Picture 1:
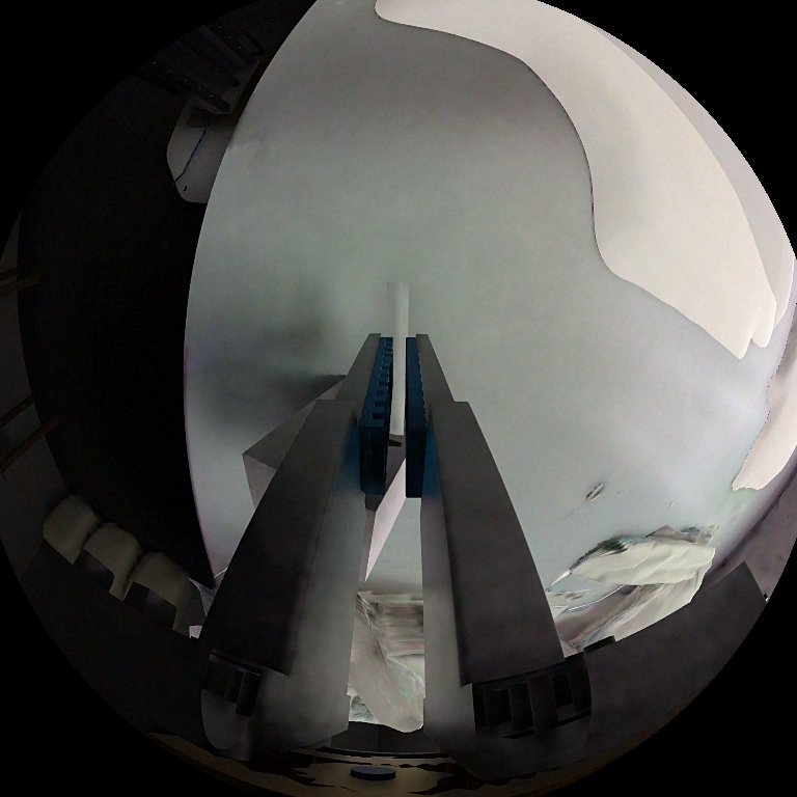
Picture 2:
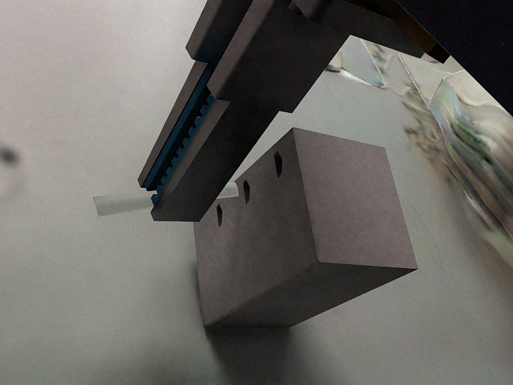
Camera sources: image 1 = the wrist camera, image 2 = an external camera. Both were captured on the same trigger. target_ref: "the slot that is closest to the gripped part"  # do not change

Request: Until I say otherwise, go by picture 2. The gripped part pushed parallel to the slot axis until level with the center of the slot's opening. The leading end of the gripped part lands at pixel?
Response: (243, 189)
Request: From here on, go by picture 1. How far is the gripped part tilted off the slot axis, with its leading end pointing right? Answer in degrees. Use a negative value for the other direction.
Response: 9.0
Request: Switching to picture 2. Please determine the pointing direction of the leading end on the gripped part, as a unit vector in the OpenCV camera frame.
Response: [0.86, -0.11, 0.49]
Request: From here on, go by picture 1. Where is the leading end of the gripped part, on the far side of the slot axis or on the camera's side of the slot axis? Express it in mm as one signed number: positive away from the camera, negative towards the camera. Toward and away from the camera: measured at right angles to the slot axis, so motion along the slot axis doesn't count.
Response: 1.7
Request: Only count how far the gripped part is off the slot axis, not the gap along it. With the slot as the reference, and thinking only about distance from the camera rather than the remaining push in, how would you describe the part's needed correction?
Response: Closer to the camera
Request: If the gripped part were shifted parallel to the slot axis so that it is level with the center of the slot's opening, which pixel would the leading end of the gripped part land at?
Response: (395, 440)
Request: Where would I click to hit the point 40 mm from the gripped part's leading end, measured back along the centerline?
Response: (396, 310)
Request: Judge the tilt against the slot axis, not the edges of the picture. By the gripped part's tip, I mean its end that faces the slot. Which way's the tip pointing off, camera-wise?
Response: Toward the camera.
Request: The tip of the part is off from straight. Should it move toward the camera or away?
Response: away
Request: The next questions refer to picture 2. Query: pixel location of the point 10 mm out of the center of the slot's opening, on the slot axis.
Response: (221, 187)
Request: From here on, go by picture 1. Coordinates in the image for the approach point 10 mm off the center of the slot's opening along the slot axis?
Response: (393, 416)
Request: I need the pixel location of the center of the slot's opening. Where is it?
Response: (388, 442)
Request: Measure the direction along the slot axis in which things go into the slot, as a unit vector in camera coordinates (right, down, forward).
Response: [-0.15, 0.88, 0.45]
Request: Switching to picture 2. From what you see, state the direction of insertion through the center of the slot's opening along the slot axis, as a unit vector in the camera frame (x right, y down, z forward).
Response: [0.85, 0.12, 0.52]
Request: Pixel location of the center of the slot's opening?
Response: (247, 190)
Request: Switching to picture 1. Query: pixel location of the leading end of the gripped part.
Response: (396, 434)
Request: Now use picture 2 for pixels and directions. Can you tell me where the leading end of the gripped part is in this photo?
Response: (237, 188)
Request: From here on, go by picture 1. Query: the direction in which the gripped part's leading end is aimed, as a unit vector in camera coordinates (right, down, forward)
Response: [-0.01, 0.96, 0.28]
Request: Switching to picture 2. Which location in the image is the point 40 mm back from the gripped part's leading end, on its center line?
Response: (123, 203)
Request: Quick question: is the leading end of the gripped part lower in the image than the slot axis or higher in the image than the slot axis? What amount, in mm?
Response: higher, 0.2 mm
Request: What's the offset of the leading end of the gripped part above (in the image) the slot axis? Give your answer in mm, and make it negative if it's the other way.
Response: 0.2
